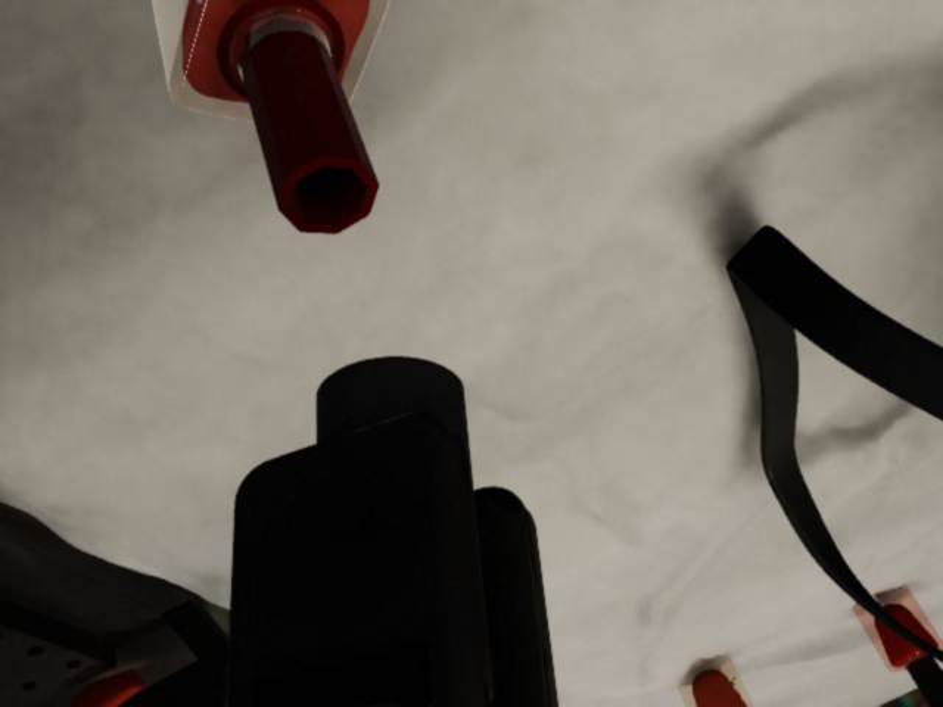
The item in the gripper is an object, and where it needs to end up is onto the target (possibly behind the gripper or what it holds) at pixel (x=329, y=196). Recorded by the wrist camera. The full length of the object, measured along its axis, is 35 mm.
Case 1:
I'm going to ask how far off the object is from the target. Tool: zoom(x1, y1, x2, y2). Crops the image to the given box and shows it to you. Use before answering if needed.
zoom(140, 0, 670, 530)
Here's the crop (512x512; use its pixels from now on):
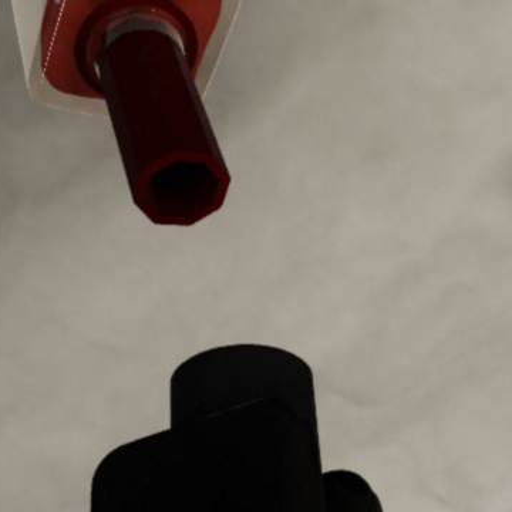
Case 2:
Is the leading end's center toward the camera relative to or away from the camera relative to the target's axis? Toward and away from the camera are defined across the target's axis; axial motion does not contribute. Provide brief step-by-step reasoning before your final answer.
Leading end at [241, 380], target at [182, 190]
Gap along the axis ≈ 25.6 mm
Pushed straight on, it lands at [194, 235]
Its miss has a component of 46.5 px away from the camera
Scale that way ≈ 5.62 px/mm
Offset = 46.5 / 5.62 = 8.3 mm
Answer: away
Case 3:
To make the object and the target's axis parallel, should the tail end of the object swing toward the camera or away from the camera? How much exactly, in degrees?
5 deg toward
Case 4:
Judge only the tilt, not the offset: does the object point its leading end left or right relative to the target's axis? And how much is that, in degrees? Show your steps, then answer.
Leading end at [241, 380]
10 mm back along its center line: [245, 457]
If it were straight, that would be at [264, 448]
The difference has a component of 20.0 px left
At about 8.93 px/mm, that's 20.0 / 8.93 = 2.2 mm
Its tail end leans asin(2.2 / 10) = 13° that way, so its leading end points right
Answer: 13 deg right
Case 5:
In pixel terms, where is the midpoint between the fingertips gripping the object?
[243, 474]
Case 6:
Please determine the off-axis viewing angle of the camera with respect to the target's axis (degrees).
42
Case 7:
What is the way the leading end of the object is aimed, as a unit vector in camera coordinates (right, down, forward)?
[-0.09, -0.85, 0.53]
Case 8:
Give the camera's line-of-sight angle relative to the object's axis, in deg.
60
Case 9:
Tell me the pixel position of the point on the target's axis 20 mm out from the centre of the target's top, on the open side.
[219, 302]
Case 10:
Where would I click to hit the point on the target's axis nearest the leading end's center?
[230, 338]
